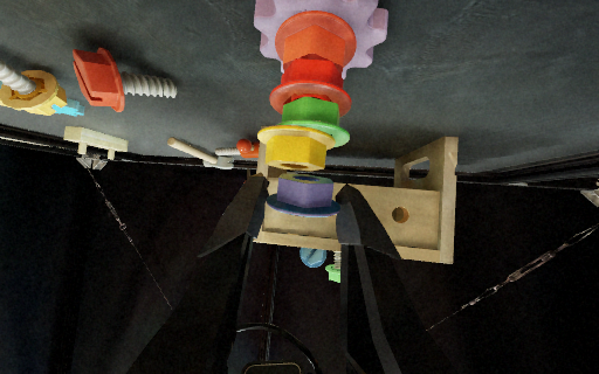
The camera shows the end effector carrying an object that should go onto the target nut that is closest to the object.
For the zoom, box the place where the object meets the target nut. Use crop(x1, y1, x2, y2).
crop(260, 100, 400, 240)
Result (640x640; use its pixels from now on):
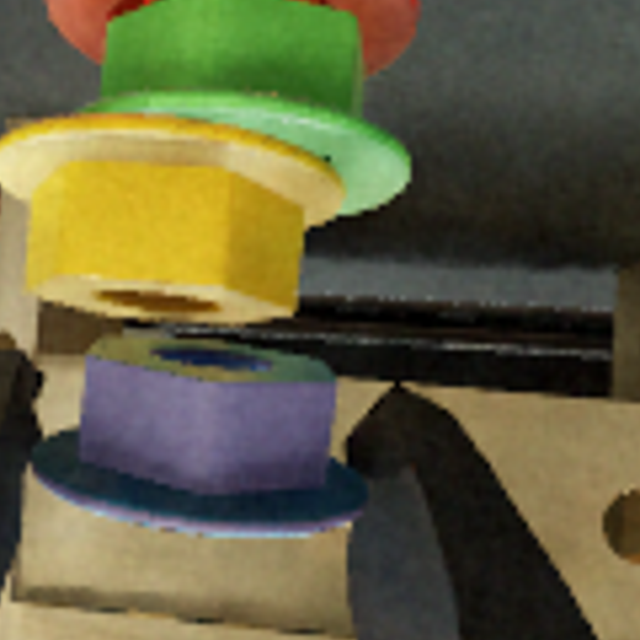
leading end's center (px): [212, 356]
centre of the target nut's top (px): [157, 304]
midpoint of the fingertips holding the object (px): [203, 340]
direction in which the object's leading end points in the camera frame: [0.11, -0.97, -0.20]
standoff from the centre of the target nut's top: 4.4 mm
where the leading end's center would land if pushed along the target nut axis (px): [215, 313]

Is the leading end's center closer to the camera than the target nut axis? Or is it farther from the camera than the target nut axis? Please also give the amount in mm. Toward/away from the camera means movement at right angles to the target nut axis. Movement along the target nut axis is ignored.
Hard to tell from this view: probably between 7.0 mm closer and 8.0 mm farther. I'd look again from closer, or from another side.

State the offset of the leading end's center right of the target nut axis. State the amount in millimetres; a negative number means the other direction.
5.9

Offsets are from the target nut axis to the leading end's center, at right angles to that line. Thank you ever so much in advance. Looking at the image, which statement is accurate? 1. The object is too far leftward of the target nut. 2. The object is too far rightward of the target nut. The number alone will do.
2

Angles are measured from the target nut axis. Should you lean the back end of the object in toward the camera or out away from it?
toward

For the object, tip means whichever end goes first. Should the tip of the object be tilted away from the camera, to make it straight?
Yes
